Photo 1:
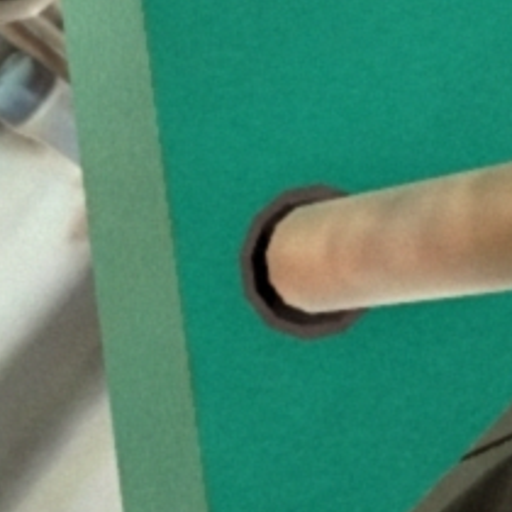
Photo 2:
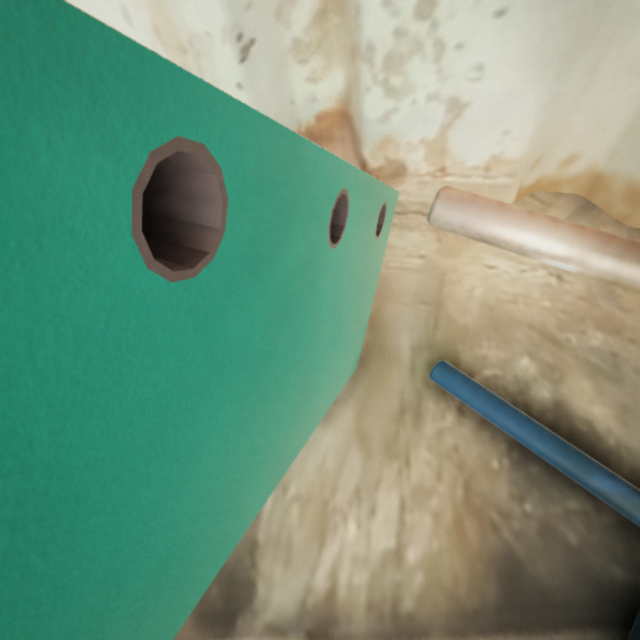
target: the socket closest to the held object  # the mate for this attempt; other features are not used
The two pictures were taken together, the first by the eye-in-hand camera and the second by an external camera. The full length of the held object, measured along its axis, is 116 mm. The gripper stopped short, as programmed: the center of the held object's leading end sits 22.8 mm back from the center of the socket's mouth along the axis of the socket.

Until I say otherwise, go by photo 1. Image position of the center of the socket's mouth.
(314, 261)
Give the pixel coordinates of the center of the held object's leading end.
(310, 258)
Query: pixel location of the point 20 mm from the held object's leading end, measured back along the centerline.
(409, 242)
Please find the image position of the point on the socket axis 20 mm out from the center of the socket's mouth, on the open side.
(380, 248)
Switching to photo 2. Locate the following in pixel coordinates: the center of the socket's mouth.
(339, 219)
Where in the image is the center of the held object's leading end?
(433, 204)
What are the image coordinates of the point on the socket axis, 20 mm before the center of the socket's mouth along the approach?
(412, 234)
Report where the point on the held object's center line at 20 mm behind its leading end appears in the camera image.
(516, 230)
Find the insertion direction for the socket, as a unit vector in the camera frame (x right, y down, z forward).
[-0.92, -0.27, 0.27]
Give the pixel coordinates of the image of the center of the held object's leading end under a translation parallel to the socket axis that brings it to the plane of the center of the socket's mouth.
(345, 188)
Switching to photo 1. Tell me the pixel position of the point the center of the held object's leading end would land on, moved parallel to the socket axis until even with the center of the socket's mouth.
(240, 272)
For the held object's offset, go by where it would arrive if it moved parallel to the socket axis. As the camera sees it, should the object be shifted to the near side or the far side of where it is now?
the far side
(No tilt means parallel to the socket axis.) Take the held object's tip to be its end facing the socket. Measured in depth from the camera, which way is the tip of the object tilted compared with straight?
Toward the camera
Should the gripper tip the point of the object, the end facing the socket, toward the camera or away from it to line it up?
Away from it
